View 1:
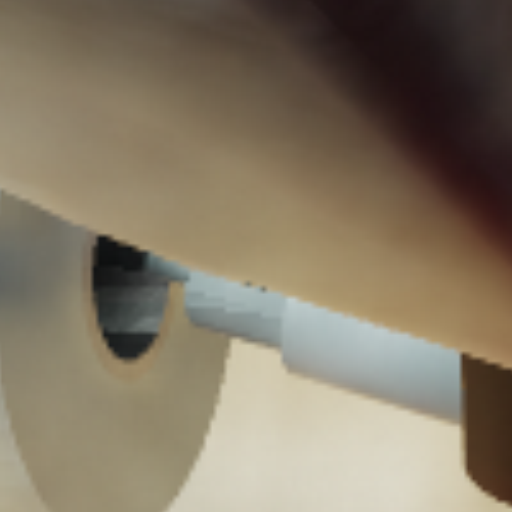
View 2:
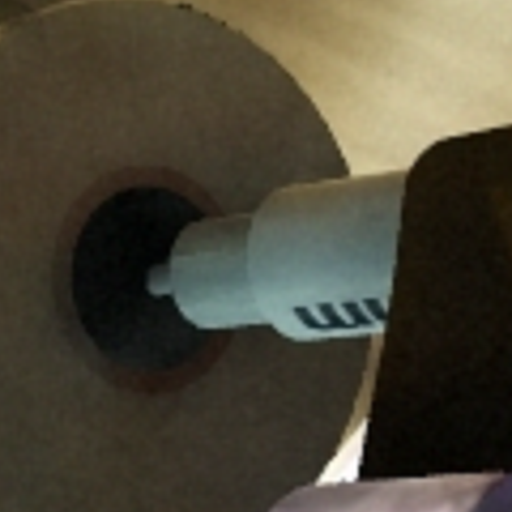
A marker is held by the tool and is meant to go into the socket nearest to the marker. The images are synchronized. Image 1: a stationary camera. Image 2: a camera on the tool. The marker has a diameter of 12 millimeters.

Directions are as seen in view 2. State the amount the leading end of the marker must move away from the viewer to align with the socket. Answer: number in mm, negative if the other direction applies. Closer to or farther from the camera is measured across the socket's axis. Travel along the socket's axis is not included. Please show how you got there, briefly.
View 2: leading end at (149, 281), socket at (151, 277)
View 1: leading end at (146, 259), socket at (133, 270)
Let g be the gap along the axis, d the offset away from view 2's camera, and s the offset downward in view 2
s ≈ 0.3 mm
In view 2 it looks -0.2 mm out along the axis: 0.54 g + 0.84 d = -0.2
In view 1 it looks 1.1 mm out along the axis: 0.9 g - 0.13 d - 0.41 s = 1.1
Solving: g = 1.2 mm, d = -1.0 mm
=> 1.0
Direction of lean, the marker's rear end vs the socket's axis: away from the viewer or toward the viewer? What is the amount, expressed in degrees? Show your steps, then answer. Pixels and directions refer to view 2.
Leading end at (149, 281)
20 mm back along its center line: (330, 258)
If it were straight, that would be at (289, 262)
The difference has a component of 45.0 px away from the viewer
At about 10.31 px/mm, that's 45.0 / 10.31 = 4.4 mm
Its rear end leans asin(4.4 / 20) = 13° that way, so its leading end points toward the viewer
=> away, 13°
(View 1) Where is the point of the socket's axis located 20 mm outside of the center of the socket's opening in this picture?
(351, 278)
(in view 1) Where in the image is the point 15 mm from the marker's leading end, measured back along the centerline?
(298, 301)
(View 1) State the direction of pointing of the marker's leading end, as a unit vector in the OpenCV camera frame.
[-0.83, -0.33, 0.45]
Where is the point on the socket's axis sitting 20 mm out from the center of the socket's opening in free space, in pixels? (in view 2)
(290, 258)
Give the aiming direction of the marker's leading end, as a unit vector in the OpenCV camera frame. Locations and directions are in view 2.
[-0.75, 0.20, 0.63]
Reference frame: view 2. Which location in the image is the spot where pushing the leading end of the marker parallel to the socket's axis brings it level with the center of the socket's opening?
(141, 282)
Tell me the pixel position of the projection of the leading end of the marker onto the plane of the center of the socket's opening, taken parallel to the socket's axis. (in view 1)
(134, 258)
